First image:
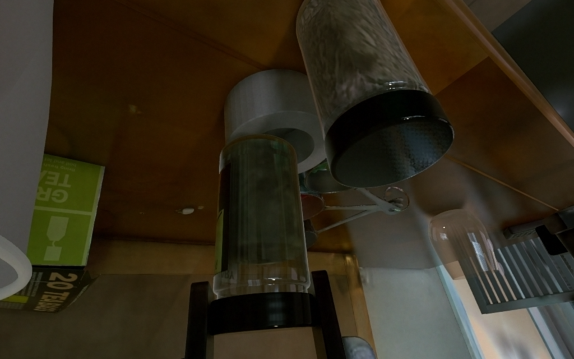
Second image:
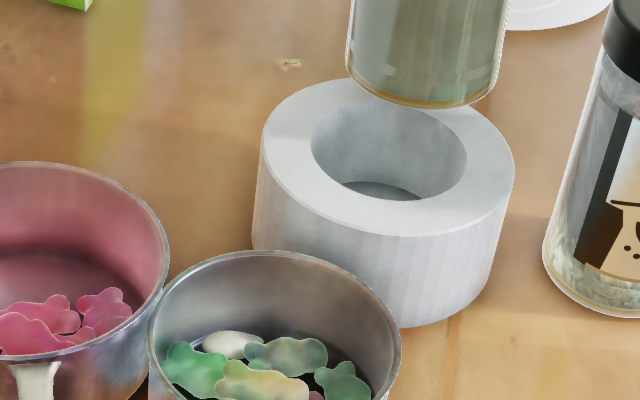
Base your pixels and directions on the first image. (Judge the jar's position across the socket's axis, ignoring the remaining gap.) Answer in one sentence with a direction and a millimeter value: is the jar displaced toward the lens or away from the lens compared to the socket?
It is displaced 16.2 mm toward the lens.
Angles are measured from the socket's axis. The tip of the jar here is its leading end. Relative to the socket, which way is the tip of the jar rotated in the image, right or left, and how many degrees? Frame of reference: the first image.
Right, 4 degrees
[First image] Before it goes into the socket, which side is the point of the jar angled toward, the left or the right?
It's angled toward the right.
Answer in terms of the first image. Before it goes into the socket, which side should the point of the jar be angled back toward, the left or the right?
It should be angled back toward the left.
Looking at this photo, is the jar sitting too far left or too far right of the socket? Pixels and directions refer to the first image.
It's sitting too far left.
